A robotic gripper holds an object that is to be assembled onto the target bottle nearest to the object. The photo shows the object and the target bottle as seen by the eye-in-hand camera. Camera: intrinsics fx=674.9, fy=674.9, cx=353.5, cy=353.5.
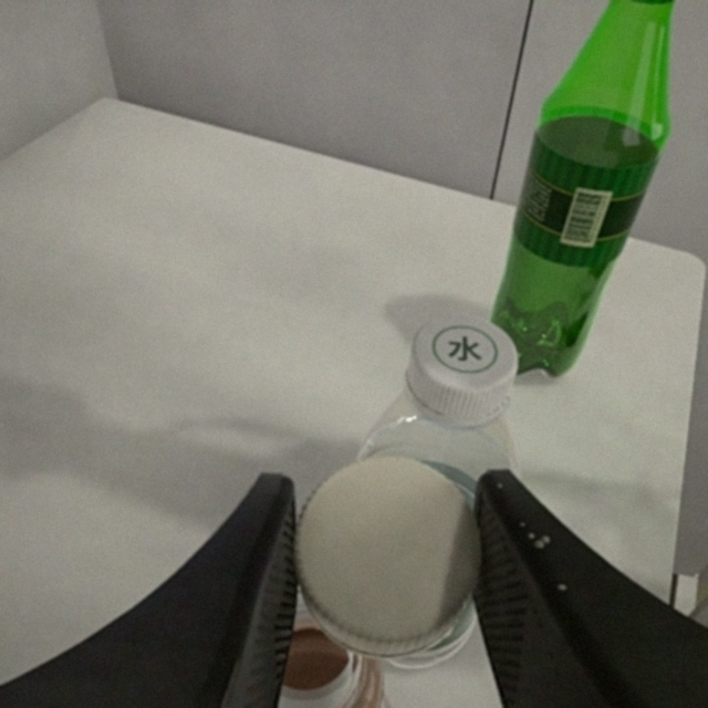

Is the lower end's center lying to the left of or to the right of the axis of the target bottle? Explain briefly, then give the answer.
Lower end at [384, 566], target bottle at [306, 639]
Gap along the axis ≈ 36.0 mm
Pushed straight on, it lands at [373, 641]
Its miss has a component of 67.4 px to the right
Scale that way ≈ 4.51 px/mm
Offset = 67.4 / 4.51 = 14.9 mm
Final answer: Right

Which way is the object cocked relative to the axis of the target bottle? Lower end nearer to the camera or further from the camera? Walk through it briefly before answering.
If it were straight, the object would be seen about 27° from end-on
It's seen about 15° from end-on
Its upper end leans 27 - 15 = 12° nearer to the camera, so its lower end points further from the camera
Final answer: Further

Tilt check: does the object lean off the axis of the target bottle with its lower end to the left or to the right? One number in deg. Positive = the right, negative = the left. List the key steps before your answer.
Lower end at [384, 566]
10 mm back along its center line: [386, 550]
If it were straight, that would be at [388, 539]
The difference has a component of 2.1 px to the left
At about 5.82 px/mm, that's 2.1 / 5.82 = 0.4 mm
Its upper end leans asin(0.4 / 10) = 2° that way, so its lower end points to the right
Final answer: 2

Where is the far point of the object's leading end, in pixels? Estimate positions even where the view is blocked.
[385, 484]

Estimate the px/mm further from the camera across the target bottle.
4.6

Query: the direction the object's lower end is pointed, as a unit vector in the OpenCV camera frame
[0.01, 0.54, 0.84]

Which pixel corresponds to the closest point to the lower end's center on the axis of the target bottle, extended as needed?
[303, 563]
